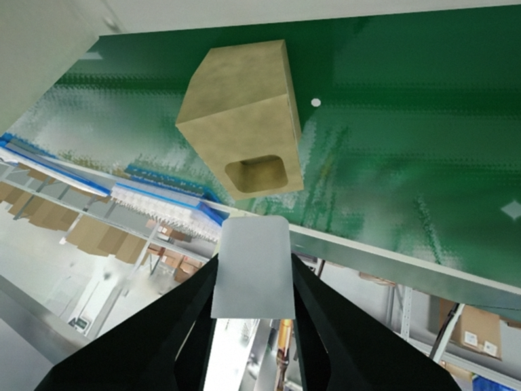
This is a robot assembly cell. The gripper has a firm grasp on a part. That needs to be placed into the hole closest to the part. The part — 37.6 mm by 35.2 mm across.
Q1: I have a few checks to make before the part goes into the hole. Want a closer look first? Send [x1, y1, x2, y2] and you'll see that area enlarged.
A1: [100, 91, 400, 391]
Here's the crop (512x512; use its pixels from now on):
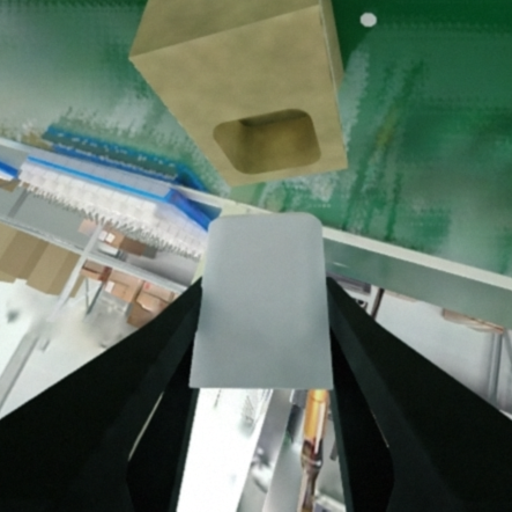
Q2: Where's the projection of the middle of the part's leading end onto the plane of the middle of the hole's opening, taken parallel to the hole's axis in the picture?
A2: [268, 153]
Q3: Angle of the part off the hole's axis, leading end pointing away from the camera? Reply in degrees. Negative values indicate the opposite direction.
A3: -1
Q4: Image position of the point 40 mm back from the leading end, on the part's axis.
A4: [266, 358]
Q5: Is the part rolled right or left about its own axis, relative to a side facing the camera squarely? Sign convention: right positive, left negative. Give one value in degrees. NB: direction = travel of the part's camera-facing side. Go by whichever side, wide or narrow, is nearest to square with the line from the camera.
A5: -8
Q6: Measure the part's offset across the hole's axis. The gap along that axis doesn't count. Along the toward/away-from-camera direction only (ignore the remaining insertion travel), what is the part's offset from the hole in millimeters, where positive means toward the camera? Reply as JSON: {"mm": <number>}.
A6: {"mm": -5.0}
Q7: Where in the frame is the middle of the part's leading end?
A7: [268, 232]
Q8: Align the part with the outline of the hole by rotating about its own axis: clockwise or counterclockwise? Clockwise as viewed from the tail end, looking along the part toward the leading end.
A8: Counterclockwise
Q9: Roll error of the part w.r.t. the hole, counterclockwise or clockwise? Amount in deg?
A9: Clockwise, 9°
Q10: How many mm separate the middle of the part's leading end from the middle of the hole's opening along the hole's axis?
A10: 35.4 mm
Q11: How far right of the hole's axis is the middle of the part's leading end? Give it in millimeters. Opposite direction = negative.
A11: -0.3
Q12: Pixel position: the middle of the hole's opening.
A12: [269, 145]
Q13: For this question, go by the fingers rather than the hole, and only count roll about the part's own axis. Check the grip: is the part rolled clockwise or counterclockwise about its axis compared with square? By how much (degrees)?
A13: Counterclockwise, 8°
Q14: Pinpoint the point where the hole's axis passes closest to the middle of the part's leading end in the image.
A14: [269, 226]
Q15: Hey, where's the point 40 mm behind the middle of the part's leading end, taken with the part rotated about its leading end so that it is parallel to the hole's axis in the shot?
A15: [268, 358]
